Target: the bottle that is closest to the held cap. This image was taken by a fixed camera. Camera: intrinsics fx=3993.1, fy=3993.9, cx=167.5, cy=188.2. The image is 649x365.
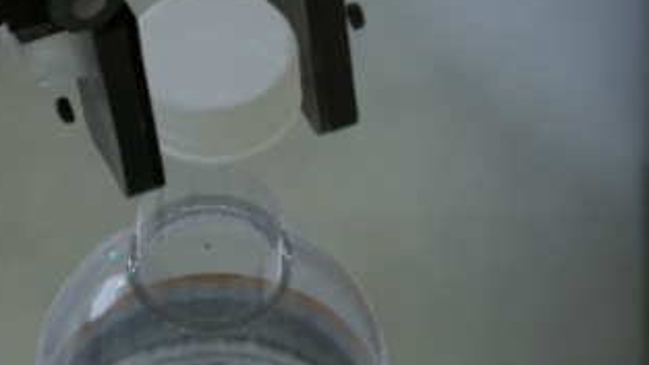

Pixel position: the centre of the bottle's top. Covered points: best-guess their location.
(210,257)
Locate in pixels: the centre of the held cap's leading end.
(213,98)
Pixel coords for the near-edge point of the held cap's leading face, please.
(213,165)
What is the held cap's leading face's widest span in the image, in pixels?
177 px
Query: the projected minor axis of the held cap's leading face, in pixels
132 px
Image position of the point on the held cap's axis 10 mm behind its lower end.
(211,56)
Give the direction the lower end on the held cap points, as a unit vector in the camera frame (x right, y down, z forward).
[0.03, 0.65, 0.76]
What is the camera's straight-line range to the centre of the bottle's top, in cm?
68.1 cm
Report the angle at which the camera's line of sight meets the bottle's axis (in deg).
36 degrees
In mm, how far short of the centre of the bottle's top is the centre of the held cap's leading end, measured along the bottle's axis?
43 mm
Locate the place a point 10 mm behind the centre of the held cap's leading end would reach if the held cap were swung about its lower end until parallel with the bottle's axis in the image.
(213,59)
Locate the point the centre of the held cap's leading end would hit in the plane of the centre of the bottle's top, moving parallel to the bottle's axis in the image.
(214,256)
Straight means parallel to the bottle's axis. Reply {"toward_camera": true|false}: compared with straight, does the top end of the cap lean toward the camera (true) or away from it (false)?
{"toward_camera": false}
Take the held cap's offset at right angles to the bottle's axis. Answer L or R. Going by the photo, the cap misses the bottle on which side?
R
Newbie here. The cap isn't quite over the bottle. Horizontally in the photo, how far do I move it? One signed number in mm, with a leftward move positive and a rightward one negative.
+1 mm
